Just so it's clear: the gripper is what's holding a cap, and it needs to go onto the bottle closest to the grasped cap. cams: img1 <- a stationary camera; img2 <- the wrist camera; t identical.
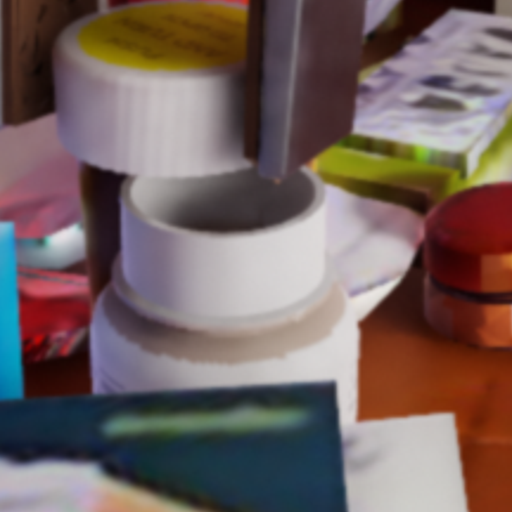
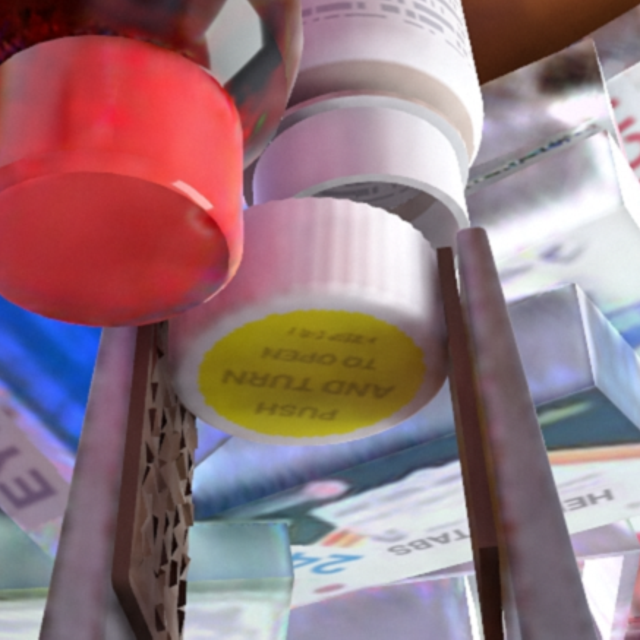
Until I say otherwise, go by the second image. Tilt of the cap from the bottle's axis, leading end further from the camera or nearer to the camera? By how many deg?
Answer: 0°

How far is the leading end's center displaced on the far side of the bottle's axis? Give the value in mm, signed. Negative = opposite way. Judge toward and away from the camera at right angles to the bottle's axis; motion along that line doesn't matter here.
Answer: -2.1
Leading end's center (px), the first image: (179, 126)
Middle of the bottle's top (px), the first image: (222, 190)
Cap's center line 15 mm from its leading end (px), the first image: (176, 34)
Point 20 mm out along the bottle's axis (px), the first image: (221, 67)
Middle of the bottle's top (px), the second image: (364, 248)
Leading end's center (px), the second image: (306, 288)
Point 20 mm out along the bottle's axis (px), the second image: (377, 362)
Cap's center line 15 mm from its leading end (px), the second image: (312, 378)
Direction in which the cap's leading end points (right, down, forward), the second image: [-0.07, -0.79, 0.62]
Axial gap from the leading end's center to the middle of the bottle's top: 7.9 mm
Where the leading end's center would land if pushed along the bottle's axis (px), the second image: (303, 244)
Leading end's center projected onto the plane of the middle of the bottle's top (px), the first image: (180, 173)

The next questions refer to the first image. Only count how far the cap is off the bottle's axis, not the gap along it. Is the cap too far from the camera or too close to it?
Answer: Too far from the camera, by 6.1 mm.

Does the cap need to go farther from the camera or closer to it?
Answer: Closer to the camera, by 6.1 mm.
